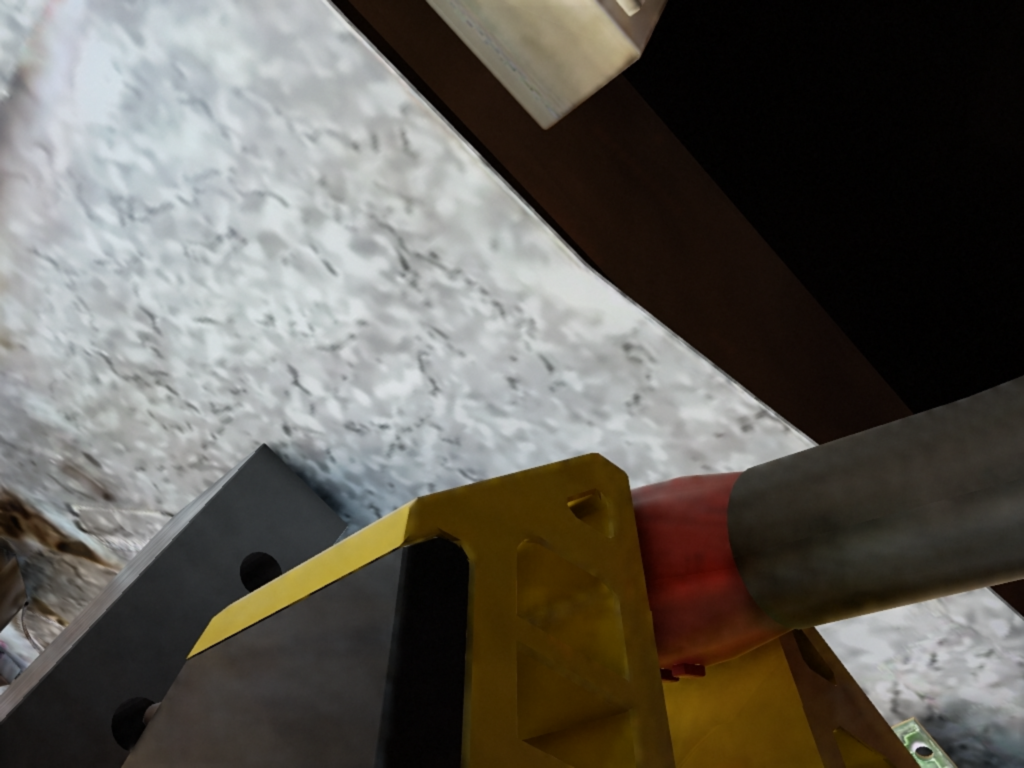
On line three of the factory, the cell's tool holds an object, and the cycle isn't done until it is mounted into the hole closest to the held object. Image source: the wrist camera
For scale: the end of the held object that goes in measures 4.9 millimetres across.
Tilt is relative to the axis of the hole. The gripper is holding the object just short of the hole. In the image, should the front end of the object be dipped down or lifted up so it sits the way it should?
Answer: down

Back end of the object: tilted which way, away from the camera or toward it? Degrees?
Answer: Toward the camera, 3°

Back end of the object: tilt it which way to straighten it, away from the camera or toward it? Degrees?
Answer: Away from the camera, 3°

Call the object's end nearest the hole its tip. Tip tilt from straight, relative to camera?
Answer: 3° away from the camera.
